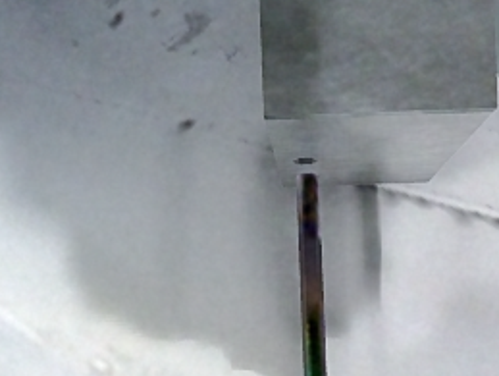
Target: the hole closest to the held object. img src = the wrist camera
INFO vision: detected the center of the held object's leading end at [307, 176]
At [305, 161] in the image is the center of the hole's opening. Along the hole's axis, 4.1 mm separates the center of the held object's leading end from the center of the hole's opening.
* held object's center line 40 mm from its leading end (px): [313, 343]
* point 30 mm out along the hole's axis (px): [309, 284]
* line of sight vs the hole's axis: 74°
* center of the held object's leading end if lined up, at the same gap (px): [305, 178]
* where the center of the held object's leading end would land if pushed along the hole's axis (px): [306, 159]
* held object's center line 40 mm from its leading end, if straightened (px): [313, 343]
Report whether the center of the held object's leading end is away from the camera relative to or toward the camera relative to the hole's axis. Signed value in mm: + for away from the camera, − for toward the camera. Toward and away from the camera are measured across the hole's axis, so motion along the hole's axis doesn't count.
-1.6
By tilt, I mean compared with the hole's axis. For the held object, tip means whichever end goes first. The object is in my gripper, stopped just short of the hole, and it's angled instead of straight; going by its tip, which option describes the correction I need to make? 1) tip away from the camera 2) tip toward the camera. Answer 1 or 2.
2
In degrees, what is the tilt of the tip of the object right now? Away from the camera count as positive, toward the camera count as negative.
+4°
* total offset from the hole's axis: 1.7 mm
